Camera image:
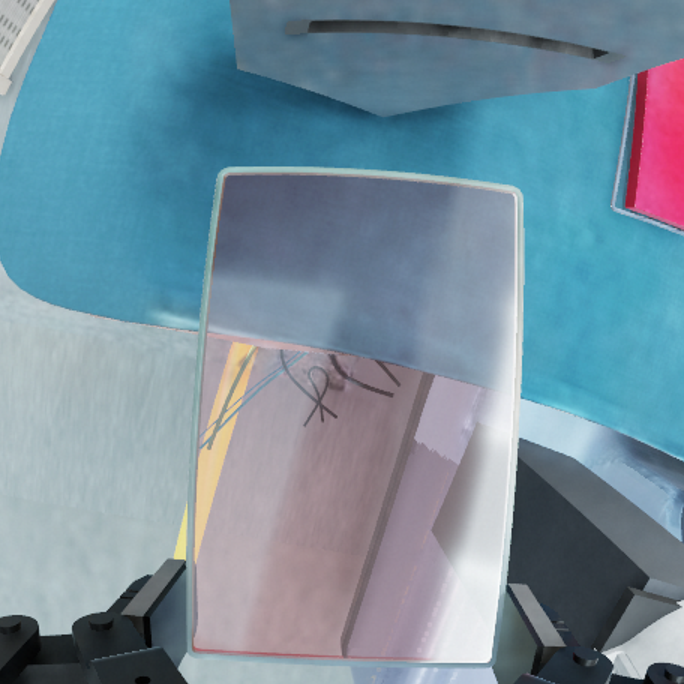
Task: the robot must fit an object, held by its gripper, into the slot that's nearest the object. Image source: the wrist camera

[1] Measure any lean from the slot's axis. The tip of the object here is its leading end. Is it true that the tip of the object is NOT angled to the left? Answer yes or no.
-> yes
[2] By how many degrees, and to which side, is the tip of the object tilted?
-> 4° to the right
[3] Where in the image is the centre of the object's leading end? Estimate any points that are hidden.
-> (369, 171)
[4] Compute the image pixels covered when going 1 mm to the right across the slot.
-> 4.0
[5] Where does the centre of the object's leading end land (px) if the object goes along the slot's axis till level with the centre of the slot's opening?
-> (361, 31)
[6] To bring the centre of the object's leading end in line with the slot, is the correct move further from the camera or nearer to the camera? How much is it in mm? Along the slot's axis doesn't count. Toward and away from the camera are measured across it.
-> 3.4 mm further
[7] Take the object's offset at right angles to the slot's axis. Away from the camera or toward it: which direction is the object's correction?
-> Away from the camera.
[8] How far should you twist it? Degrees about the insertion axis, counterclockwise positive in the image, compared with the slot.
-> -9
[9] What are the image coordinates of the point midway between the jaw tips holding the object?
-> (345, 601)
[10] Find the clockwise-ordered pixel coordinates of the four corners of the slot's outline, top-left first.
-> (310, 20), (610, 52), (595, 59), (307, 32)
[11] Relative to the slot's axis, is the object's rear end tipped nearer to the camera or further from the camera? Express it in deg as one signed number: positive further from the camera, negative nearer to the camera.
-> -18
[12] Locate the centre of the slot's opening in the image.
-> (467, 33)
